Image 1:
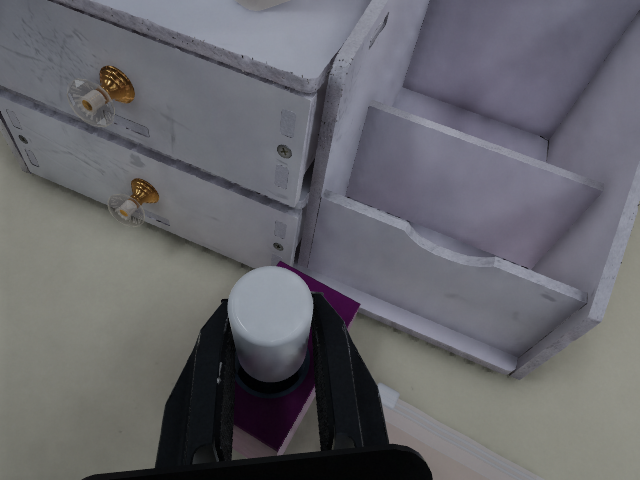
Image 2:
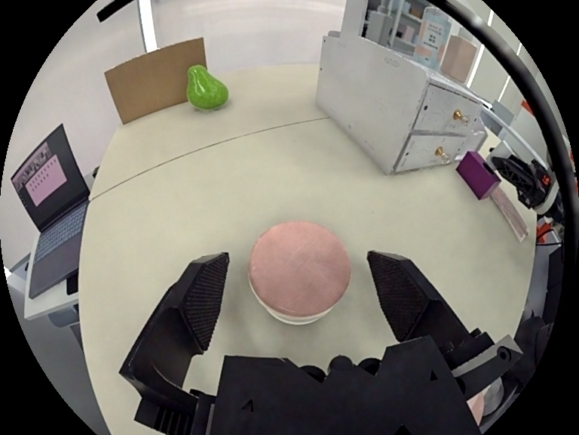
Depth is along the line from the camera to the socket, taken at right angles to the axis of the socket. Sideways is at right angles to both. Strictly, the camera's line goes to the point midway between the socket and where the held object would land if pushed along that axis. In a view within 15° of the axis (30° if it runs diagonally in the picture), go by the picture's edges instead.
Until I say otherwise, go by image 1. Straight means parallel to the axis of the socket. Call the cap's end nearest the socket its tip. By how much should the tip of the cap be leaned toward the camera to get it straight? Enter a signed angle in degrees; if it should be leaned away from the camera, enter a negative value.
7.2°
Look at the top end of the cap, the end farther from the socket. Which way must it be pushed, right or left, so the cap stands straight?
Right
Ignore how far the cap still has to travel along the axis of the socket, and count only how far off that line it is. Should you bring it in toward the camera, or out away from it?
In toward the camera
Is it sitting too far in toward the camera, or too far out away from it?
Too far out away from it
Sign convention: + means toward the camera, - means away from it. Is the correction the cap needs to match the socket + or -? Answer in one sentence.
The correction is +.
